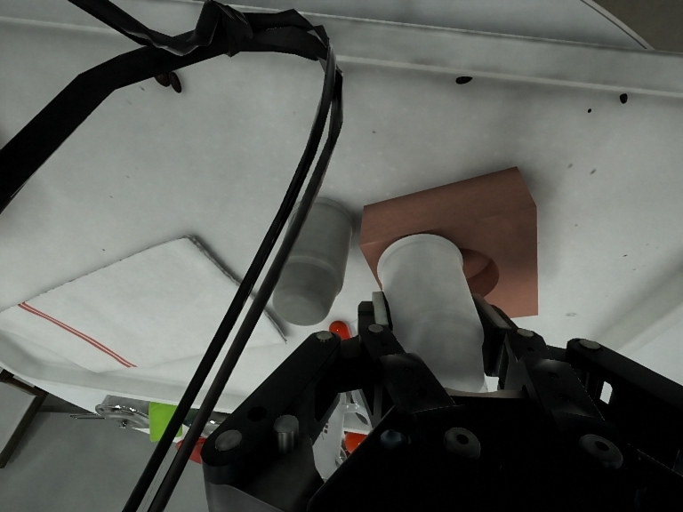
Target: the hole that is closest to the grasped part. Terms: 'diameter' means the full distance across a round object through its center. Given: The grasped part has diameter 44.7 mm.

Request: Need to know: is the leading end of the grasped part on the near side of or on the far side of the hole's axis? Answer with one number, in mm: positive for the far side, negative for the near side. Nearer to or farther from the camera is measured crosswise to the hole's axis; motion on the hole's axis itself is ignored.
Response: -17.4
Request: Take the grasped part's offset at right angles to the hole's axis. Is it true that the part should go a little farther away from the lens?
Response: Yes
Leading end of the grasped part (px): (418,266)
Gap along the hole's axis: 3.8 mm
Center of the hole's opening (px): (452,279)
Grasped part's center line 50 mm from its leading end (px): (434,343)
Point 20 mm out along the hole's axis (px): (456,308)
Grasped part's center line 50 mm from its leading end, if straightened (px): (423,350)
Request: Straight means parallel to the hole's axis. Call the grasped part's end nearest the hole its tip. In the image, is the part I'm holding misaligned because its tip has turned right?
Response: No
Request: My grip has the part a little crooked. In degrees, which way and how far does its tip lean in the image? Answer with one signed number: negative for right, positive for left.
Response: 6°
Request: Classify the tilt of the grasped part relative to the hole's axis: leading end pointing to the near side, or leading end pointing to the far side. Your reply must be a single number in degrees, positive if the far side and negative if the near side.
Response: 6
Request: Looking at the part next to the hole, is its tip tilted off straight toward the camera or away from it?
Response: Its tip is tilted off away from the camera.
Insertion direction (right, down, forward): [0.12, -0.70, 0.70]
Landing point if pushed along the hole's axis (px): (418,261)
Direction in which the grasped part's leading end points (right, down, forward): [0.05, -0.62, 0.79]
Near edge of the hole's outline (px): (450,248)
